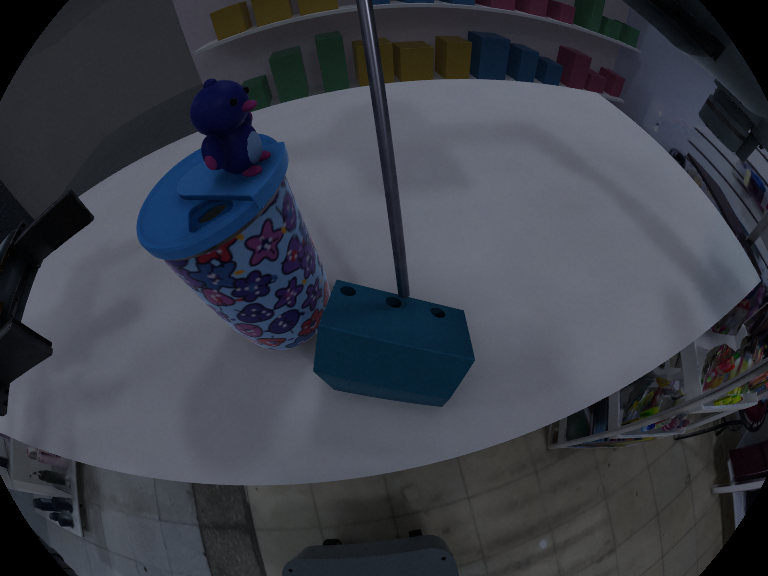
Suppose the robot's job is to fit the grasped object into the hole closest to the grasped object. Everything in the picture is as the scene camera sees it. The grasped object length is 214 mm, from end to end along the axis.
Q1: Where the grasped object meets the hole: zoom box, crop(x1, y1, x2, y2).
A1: crop(360, 230, 460, 330)
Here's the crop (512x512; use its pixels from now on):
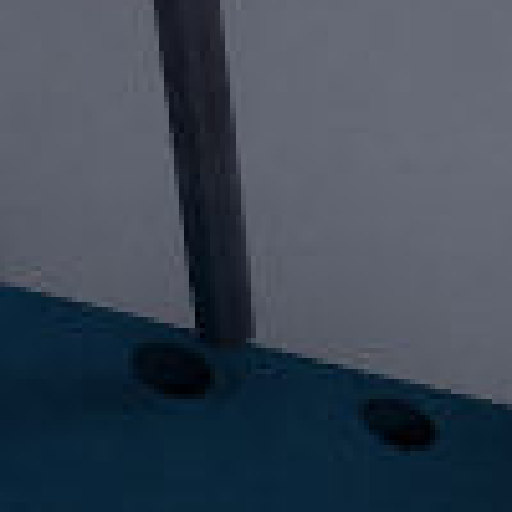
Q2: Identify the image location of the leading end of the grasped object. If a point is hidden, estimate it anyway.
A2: [226, 333]
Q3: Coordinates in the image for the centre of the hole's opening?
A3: [172, 369]
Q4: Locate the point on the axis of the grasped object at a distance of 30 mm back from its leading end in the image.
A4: [195, 73]
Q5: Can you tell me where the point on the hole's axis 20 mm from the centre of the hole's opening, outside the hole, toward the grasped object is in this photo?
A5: [225, 204]
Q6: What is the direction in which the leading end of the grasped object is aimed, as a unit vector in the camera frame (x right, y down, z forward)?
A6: [0.13, 0.79, 0.60]
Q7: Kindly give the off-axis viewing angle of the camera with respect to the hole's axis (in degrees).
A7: 55°
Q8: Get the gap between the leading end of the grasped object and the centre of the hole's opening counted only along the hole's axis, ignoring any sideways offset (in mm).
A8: 5.1 mm
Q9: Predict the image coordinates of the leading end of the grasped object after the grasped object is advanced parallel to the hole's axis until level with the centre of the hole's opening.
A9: [212, 373]
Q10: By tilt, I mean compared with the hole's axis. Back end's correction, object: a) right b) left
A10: a
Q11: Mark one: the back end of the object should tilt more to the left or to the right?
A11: right
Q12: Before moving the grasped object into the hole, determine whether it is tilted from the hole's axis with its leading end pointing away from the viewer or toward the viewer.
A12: Away
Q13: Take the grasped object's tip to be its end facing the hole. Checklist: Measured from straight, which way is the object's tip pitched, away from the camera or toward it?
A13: The tip is pitched 8° away from the camera.
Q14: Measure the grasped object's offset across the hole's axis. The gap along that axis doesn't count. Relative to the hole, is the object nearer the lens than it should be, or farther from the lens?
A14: Farther
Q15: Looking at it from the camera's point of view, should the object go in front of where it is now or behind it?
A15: front
